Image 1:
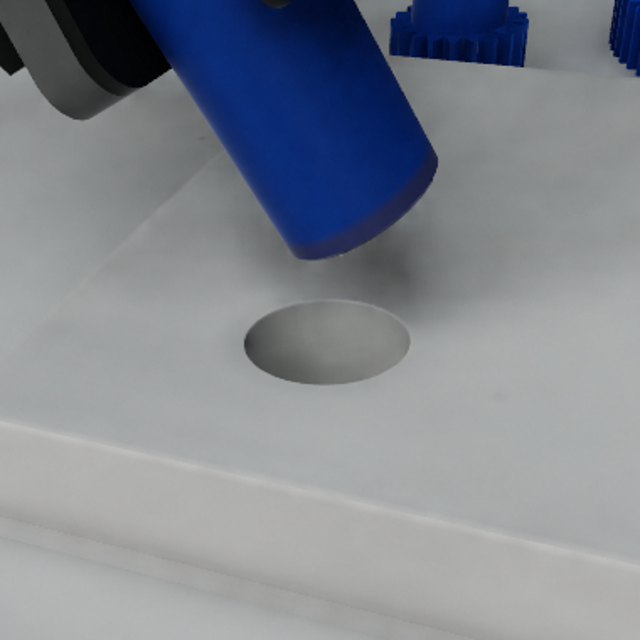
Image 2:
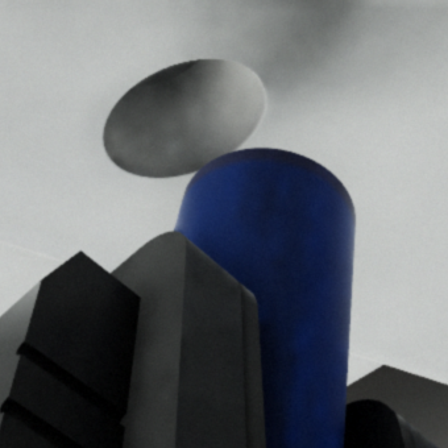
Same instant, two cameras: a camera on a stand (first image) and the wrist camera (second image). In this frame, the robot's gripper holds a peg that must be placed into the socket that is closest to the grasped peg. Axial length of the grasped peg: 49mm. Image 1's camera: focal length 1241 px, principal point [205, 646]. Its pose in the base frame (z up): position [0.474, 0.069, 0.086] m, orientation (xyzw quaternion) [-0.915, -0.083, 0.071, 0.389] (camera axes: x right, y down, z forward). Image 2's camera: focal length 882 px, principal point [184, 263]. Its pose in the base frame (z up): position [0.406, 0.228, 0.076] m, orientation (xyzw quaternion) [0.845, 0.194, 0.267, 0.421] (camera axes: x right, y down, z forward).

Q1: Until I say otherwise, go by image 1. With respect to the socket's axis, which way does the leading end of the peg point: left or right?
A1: right
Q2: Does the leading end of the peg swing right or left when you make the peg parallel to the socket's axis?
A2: left
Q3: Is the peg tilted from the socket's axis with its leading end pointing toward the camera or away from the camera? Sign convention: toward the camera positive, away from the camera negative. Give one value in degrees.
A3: 0
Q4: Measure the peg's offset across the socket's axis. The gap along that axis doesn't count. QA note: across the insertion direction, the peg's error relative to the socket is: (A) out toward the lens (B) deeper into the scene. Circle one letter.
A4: B
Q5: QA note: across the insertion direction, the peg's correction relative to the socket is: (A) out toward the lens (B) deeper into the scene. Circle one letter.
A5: A
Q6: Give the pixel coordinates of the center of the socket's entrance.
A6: [326, 339]
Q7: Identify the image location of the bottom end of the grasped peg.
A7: [364, 207]
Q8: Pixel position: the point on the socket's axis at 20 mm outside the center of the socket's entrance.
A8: [327, 144]
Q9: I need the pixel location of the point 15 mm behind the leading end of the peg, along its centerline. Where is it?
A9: [283, 70]
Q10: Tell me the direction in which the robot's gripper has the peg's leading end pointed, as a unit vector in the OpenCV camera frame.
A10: [0.55, 0.63, 0.54]
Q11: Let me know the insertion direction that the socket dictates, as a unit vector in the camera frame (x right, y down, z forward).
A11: [0.06, 0.72, 0.69]
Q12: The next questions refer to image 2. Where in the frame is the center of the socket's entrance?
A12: [186, 123]
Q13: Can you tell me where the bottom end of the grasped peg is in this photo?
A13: [267, 215]
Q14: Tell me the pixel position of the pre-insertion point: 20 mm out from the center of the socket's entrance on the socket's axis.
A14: [251, 288]
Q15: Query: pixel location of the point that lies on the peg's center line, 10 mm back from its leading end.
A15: [255, 291]
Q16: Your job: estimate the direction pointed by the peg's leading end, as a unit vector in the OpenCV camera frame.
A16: [0.17, -0.69, 0.71]
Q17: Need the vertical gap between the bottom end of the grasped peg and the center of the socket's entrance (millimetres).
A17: 13.0
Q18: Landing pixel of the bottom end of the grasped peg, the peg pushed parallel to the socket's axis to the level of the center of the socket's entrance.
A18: [224, 113]
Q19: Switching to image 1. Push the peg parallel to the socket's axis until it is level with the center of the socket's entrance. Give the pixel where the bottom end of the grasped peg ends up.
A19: [361, 329]
